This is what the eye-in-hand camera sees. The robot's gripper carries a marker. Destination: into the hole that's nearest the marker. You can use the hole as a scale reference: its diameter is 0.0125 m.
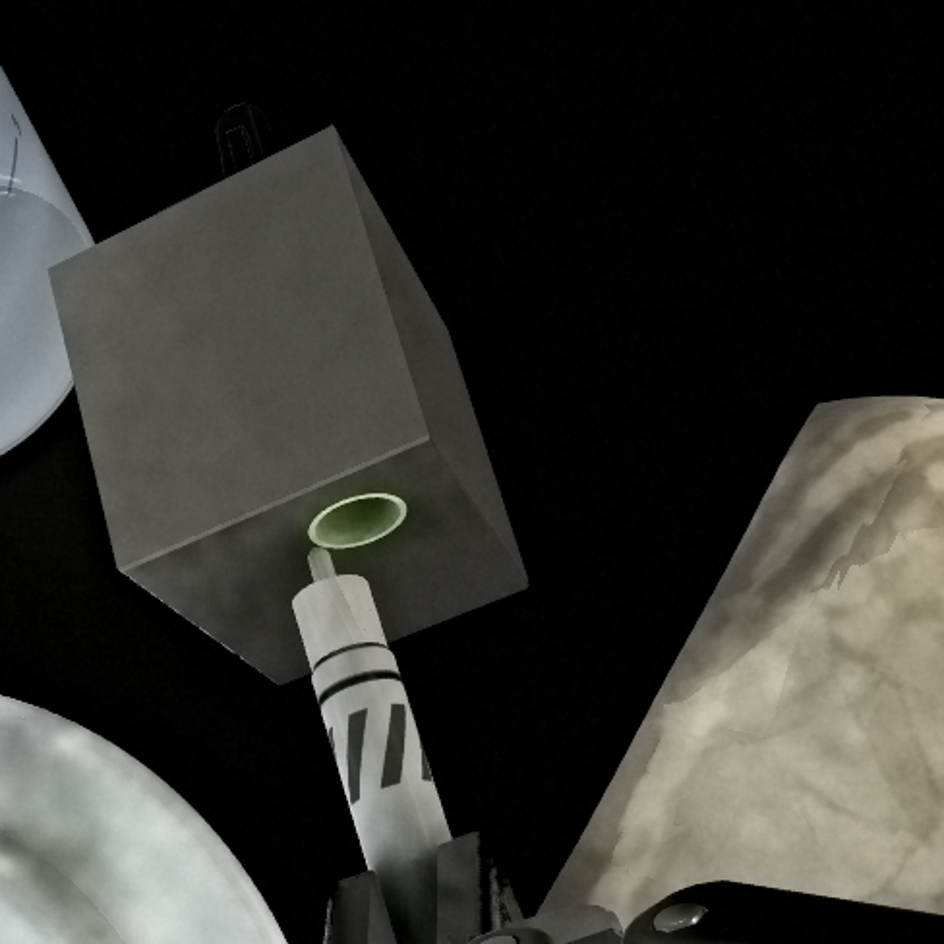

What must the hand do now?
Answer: Shift the marker 7 mm right. Then slide it straight in.
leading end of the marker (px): x=316, y=548
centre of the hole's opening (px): x=357, y=521
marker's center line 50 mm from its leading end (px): x=417, y=879
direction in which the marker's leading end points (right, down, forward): [-0.27, -0.93, 0.26]
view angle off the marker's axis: 64°
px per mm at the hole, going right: 7.1
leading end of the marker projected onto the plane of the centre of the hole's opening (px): x=312, y=535
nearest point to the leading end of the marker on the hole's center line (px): x=361, y=534
